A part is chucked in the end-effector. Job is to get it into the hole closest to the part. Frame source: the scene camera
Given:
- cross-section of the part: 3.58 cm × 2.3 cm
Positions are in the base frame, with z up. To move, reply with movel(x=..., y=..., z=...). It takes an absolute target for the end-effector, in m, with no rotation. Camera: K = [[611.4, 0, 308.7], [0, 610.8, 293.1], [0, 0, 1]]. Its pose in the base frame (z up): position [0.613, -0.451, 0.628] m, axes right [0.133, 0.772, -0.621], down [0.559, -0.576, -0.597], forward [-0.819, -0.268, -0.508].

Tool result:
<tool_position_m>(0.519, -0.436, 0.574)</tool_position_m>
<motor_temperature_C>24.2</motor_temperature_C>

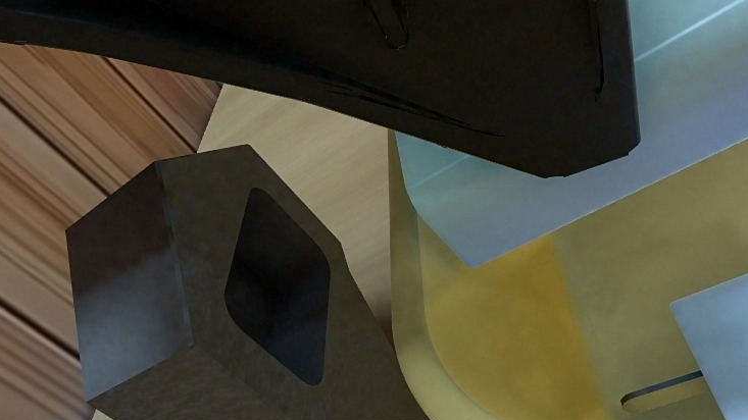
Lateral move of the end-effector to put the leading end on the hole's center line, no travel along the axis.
movel(x=0.521, y=-0.436, z=0.569)
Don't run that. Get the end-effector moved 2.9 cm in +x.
movel(x=0.548, y=-0.436, z=0.574)
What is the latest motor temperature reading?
24.2 C
